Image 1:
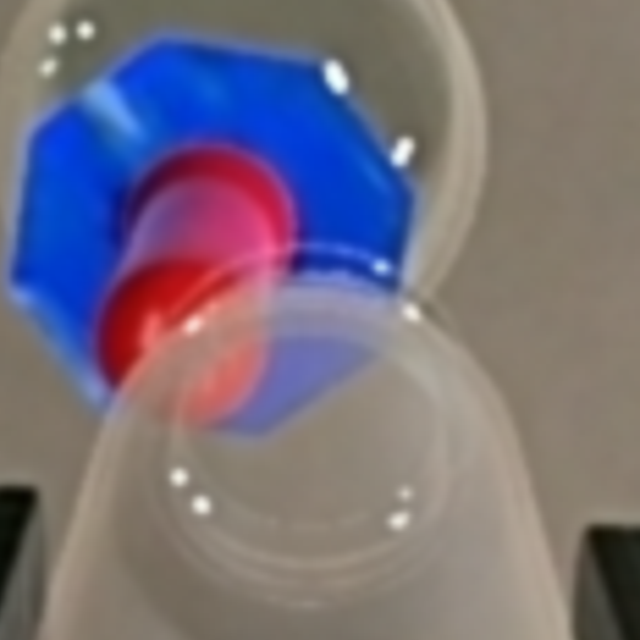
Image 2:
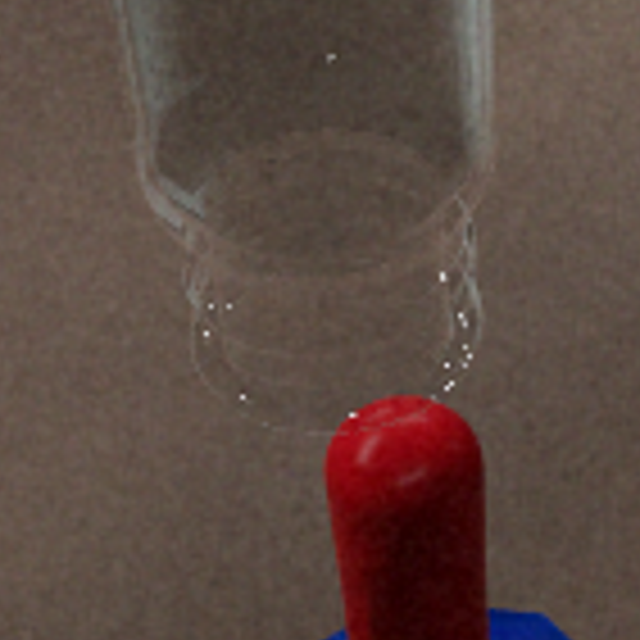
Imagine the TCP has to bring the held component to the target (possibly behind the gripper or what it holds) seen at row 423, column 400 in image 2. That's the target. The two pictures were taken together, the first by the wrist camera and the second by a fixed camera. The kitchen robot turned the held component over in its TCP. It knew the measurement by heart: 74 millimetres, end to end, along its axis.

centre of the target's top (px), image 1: (174, 361)
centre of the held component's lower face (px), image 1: (309, 401)
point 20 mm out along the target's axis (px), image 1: (152, 453)
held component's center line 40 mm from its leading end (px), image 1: (306, 634)
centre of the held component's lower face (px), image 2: (337, 339)
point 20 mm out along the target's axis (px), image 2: (383, 221)
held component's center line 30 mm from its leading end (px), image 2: (304, 20)
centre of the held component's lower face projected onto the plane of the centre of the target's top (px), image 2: (339, 351)
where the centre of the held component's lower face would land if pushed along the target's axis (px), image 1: (310, 395)
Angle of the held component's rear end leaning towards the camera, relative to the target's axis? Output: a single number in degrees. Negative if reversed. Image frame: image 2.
0
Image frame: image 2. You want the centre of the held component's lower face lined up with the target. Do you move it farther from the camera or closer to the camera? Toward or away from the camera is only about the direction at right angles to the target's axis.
closer
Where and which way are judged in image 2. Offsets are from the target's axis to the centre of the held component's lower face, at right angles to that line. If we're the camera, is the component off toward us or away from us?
away from us
